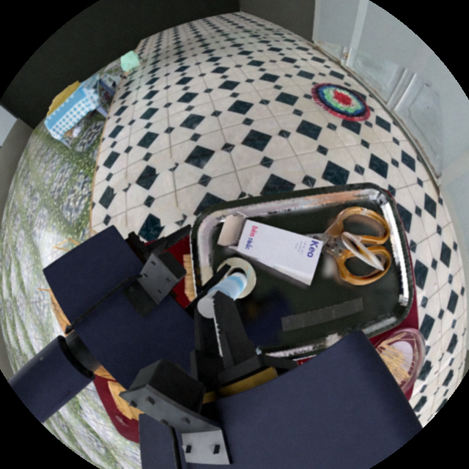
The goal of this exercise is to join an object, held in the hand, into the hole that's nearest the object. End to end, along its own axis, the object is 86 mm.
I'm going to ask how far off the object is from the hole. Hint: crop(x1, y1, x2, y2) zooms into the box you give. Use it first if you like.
crop(200, 240, 300, 340)
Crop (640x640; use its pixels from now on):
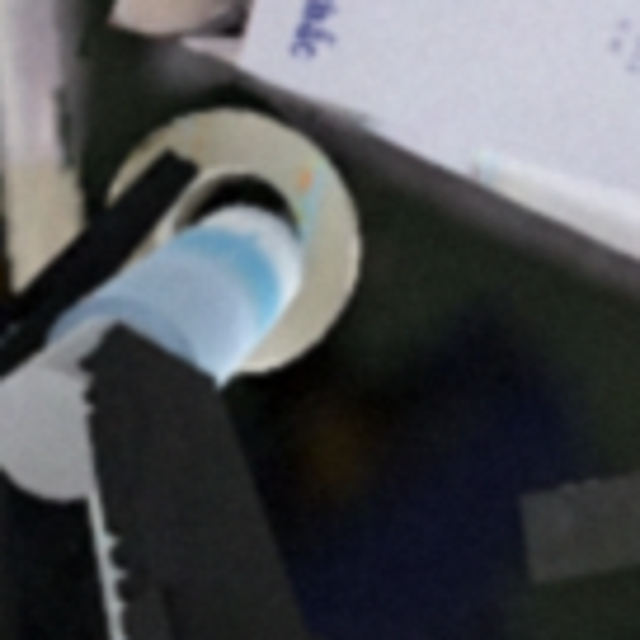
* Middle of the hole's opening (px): [227, 241]
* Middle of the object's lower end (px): [244, 262]
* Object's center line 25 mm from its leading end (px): [204, 299]
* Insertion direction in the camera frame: [0.13, 0.23, 0.96]
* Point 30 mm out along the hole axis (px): [202, 241]
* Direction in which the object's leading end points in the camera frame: [0.27, 0.00, 0.96]

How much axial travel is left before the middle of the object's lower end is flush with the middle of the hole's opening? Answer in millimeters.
Unclear from nearly end-on: about 0 to 18 mm. A look from the side would help.
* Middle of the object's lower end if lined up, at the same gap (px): [223, 241]
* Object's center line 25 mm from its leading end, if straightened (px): [226, 265]
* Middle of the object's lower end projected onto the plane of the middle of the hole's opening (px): [248, 262]

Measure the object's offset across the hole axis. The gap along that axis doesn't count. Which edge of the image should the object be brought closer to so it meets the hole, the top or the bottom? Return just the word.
top

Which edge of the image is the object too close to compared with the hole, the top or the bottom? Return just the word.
bottom

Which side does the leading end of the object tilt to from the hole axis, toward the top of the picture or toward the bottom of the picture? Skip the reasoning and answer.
Up

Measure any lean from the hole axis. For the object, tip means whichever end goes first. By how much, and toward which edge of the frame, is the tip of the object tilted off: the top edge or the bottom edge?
13° toward the top edge

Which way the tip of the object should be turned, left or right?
It should be turned to the left.

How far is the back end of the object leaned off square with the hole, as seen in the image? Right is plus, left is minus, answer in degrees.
-8°
